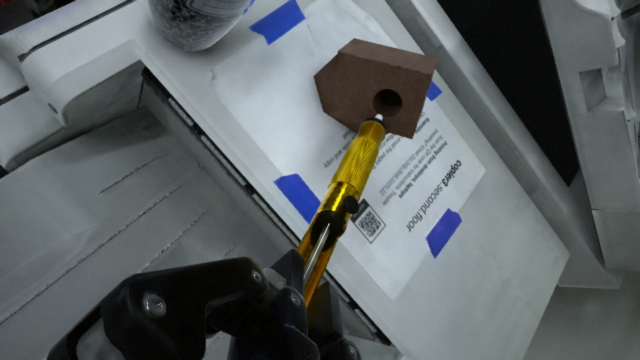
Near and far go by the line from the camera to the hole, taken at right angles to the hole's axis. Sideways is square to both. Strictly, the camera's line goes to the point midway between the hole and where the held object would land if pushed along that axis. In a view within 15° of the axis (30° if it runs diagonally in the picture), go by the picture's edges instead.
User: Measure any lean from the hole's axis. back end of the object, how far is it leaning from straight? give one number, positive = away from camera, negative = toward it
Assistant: +6°
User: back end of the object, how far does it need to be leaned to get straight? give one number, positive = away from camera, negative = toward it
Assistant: -6°
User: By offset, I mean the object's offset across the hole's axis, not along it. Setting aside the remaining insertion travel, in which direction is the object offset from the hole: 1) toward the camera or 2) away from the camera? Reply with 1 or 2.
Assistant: 2
